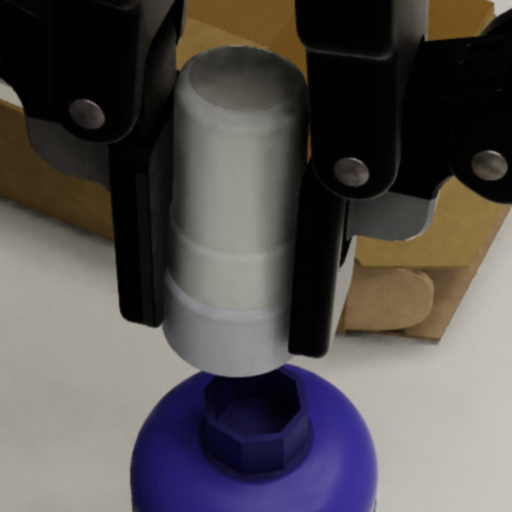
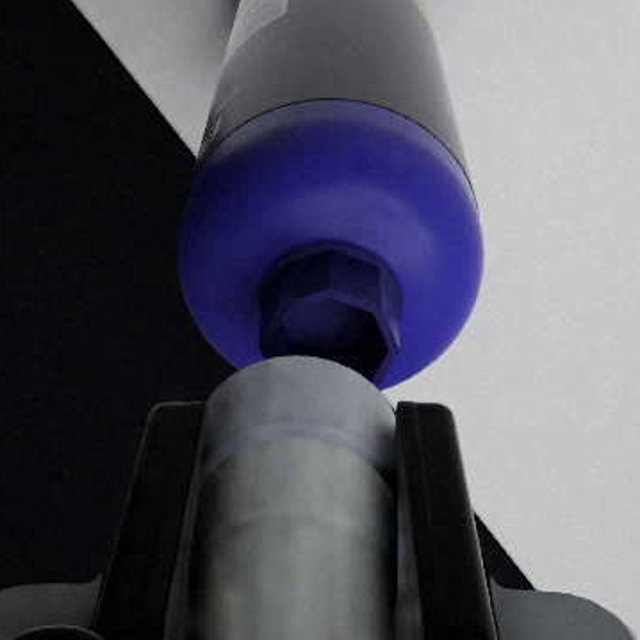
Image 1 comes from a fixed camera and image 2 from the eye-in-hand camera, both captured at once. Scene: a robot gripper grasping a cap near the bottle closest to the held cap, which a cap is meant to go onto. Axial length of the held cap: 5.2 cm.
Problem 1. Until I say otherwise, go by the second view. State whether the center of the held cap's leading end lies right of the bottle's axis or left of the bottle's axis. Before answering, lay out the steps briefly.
Leading end at (297, 440), bottle at (328, 347)
Gap along the axis ≈ 20.6 mm
Pushed straight on, it lands at (302, 344)
Its miss has a component of 26.2 px left
Scale that way ≈ 7.11 px/mm
Offset = 26.2 / 7.11 = 3.7 mm
Final answer: left

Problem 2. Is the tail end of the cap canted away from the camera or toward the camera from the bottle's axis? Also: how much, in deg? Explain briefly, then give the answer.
If it were straight, the cap would be seen about 40° from end-on
It's seen about 36° from end-on
Its tail end leans 40 - 36 = 4° toward the camera, so its leading end points away from the camera
Final answer: toward, 4°
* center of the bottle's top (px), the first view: (256, 399)
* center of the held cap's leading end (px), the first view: (236, 323)
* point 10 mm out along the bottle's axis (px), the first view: (256, 367)
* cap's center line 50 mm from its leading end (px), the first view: (242, 85)
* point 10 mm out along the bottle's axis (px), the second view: (328, 391)
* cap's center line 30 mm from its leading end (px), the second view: (290, 623)
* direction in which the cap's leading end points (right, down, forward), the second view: [0.03, -0.40, 0.92]
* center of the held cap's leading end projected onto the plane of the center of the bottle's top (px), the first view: (237, 392)
